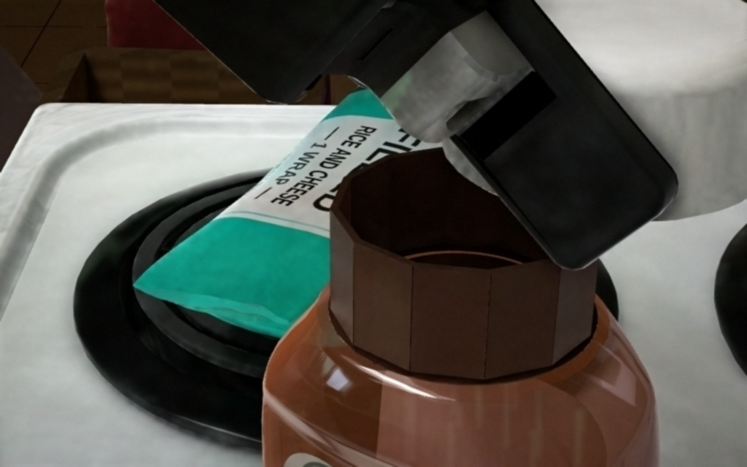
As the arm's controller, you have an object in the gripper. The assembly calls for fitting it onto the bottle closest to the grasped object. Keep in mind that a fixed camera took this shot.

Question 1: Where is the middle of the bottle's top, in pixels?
(468, 203)
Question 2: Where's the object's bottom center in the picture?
(602, 148)
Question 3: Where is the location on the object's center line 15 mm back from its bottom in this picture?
(612, 64)
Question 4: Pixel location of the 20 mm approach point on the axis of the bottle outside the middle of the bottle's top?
(473, 97)
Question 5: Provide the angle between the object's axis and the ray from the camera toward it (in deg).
66 deg
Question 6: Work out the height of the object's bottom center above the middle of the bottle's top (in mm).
12.1 mm
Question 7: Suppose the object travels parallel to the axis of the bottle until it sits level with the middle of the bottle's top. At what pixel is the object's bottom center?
(596, 212)
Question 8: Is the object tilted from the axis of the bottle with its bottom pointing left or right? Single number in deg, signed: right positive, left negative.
0
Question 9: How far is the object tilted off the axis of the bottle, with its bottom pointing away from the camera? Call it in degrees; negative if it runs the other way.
-1
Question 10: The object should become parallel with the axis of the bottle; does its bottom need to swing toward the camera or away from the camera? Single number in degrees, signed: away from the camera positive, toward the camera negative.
+1
